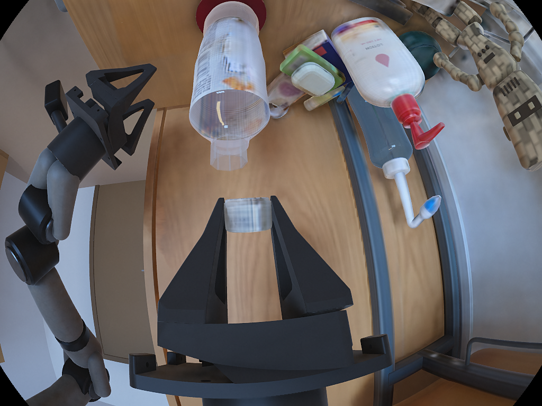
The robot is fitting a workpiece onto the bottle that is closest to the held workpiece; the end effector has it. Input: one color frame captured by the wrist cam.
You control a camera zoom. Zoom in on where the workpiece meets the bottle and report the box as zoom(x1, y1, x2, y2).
zoom(180, 130, 290, 240)
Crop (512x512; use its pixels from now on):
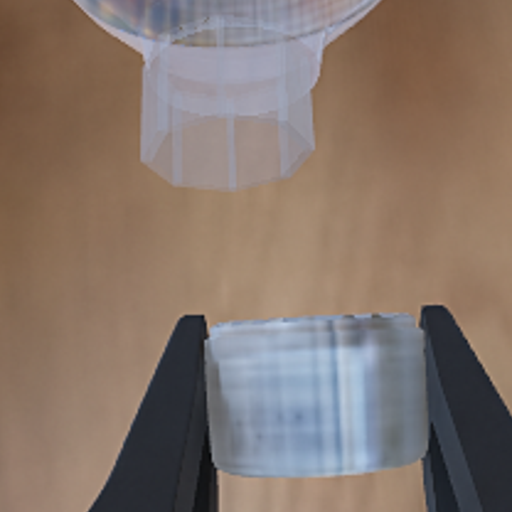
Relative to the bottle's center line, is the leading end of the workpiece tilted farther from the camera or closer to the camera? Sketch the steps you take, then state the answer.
If it were straight, the workpiece would be seen about 72° from end-on
It's seen about 89° from end-on
Its rear end leans 89 - 72 = 17° farther from the camera, so its leading end points closer to the camera
Answer: Closer
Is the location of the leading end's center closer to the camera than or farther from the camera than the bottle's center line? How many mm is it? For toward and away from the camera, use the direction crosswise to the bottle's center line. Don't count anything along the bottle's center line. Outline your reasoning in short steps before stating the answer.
Leading end at [312, 318], bottle at [227, 155]
Gap along the axis ≈ 24.0 mm
Pushed straight on, it lands at [301, 155]
Its miss has a component of 4.5 px farther from the camera
Scale that way ≈ 3.28 px/mm
Offset = 4.5 / 3.28 = 1.4 mm
Answer: 1.4 mm farther
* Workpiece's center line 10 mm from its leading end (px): [316, 394]
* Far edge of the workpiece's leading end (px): [309, 321]
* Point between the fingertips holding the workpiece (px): [313, 334]
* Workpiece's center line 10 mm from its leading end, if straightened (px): [318, 392]
